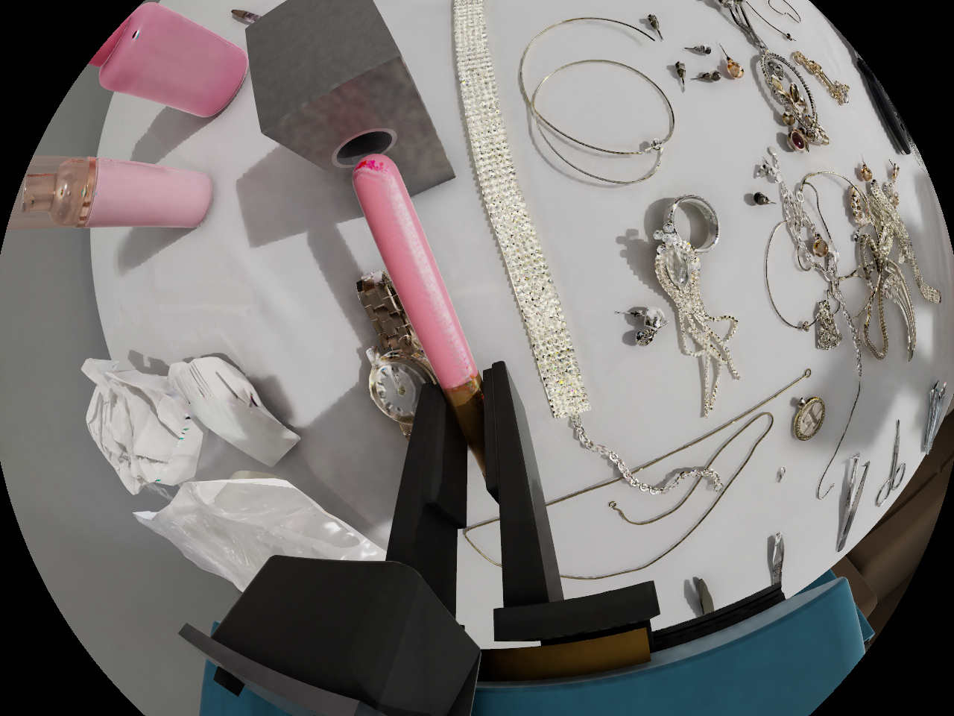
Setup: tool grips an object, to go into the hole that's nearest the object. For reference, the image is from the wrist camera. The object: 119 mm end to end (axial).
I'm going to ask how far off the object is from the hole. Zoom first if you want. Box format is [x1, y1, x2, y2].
[260, 90, 470, 300]
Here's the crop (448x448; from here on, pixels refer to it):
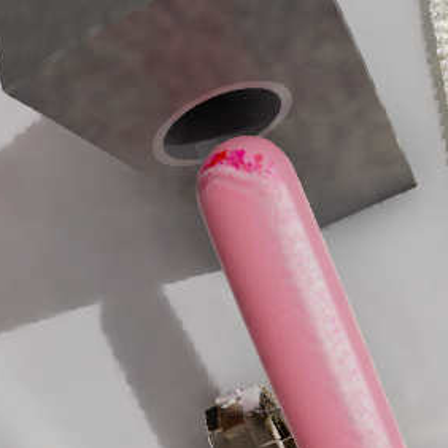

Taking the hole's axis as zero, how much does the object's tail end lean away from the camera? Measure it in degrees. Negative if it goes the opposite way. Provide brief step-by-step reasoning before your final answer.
If it were straight, the object would be seen about 60° from end-on
It's seen about 73° from end-on
Its tail end leans 73 - 60 = 13° further from the camera, so its leading end points nearer to the camera
So: 13

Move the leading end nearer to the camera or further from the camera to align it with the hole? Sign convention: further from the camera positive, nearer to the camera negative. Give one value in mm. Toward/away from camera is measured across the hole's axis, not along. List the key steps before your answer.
Leading end at [227, 141], hole at [222, 125]
Gap along the axis ≈ 0.9 mm
Pushed straight in, it lands at [225, 136]
Its miss has a component of 12.5 px further from the camera
Scale that way ≈ 3.76 px/mm
Offset = 12.5 / 3.76 = 3.3 mm
So: -3.3

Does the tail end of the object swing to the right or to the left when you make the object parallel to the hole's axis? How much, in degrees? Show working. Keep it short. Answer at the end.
Leading end at [227, 141]
30 mm back along its center line: [313, 348]
If it were straight, that would be at [306, 345]
The difference has a component of 5.1 px to the right
At about 8.09 px/mm, that's 5.1 / 8.09 = 0.6 mm
Its tail end leans asin(0.6 / 30) = 1° that way, so its leading end points to the left
So: 1 degree left

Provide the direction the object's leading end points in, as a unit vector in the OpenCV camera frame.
[-0.35, -0.86, -0.37]

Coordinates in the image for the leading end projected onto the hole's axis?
[224, 130]
